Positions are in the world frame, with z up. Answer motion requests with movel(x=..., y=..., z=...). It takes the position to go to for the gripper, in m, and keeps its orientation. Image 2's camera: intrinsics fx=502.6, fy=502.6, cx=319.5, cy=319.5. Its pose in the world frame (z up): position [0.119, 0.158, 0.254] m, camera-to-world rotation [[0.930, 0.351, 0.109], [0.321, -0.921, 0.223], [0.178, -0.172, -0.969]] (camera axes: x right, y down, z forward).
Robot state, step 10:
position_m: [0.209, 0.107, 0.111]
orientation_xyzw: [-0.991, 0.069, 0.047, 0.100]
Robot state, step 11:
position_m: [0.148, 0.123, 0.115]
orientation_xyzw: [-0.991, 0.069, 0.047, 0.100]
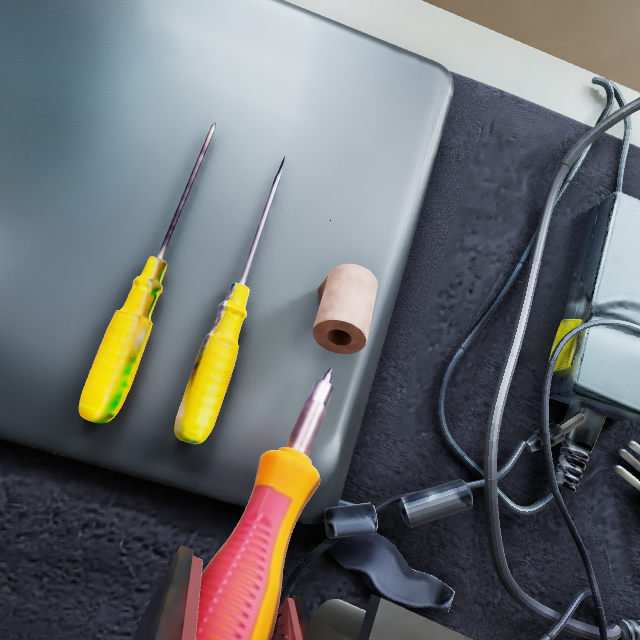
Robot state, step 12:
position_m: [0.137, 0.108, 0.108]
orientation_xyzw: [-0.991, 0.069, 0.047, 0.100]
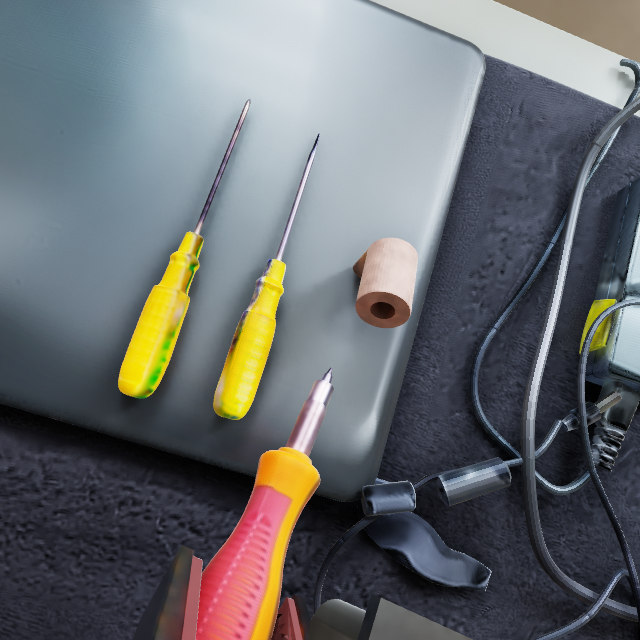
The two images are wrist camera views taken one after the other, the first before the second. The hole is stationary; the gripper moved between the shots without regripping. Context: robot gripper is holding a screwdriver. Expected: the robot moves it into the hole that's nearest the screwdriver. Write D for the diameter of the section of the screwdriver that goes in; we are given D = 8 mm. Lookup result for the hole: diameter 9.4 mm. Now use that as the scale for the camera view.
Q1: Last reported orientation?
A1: [-0.991, 0.069, 0.047, 0.100]
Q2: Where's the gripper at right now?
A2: [0.137, 0.108, 0.108]
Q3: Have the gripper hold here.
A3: movel(x=0.137, y=0.108, z=0.108)
